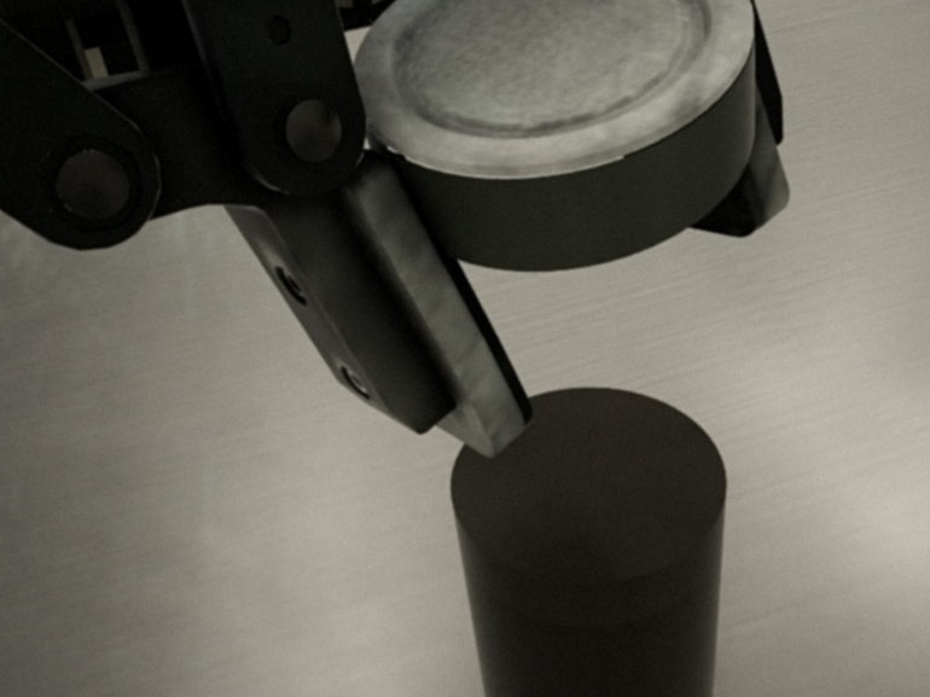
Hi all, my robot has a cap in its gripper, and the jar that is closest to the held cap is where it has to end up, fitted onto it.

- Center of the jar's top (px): x=585, y=475
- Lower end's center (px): x=562, y=139
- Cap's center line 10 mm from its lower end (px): x=549, y=61
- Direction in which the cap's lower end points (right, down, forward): [0.20, 0.64, 0.74]
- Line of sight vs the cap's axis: 53 degrees
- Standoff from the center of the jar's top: 57.0 mm
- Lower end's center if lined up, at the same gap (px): x=566, y=116
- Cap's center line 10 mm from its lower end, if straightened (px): x=557, y=50
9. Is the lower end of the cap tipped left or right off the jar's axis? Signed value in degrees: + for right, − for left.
5
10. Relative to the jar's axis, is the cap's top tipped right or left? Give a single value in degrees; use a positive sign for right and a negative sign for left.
-5
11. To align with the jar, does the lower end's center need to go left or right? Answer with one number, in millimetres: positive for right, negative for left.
0.5
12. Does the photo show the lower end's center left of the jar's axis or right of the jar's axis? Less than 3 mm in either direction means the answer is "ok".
ok
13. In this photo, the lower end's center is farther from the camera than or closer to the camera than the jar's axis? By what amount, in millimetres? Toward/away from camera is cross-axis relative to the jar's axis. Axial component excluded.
Closer, 5.5 mm
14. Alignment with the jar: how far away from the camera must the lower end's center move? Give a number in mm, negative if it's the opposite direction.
5.5
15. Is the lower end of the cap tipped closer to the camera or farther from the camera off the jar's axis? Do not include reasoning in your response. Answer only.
Farther
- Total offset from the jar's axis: 5.5 mm
